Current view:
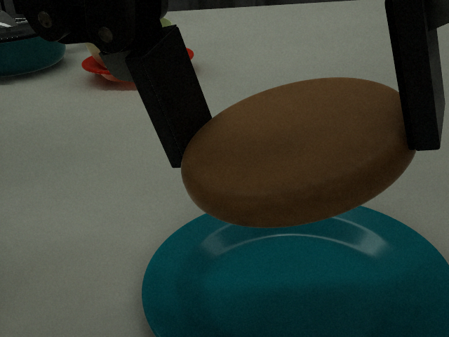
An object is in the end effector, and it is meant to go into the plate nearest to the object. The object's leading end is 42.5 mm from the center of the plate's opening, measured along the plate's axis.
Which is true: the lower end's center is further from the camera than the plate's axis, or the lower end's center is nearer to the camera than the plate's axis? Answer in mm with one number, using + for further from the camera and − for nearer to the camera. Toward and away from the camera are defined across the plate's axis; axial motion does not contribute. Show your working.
Lower end at (297, 157), plate at (293, 269)
Gap along the axis ≈ 42.5 mm
Pushed straight in, it lands at (297, 277)
Its miss has a component of 7.6 px nearer to the camera
Scale that way ≈ 1.91 px/mm
Offset = 7.6 / 1.91 = 4.0 mm
Answer: -4.0
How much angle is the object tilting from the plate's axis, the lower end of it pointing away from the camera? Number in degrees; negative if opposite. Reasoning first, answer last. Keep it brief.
If it were straight, the object would be seen about 65° from end-on
It's seen about 59° from end-on
Its tail end leans 65 - 59 = 6° nearer to the camera, so its lower end points further from the camera
Answer: 6
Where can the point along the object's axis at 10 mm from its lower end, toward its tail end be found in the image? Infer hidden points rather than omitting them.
(289, 127)
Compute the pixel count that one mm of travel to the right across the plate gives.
3.1
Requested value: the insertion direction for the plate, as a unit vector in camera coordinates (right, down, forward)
[0.06, 0.90, 0.44]
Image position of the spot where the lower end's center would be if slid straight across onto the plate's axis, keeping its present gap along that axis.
(293, 151)
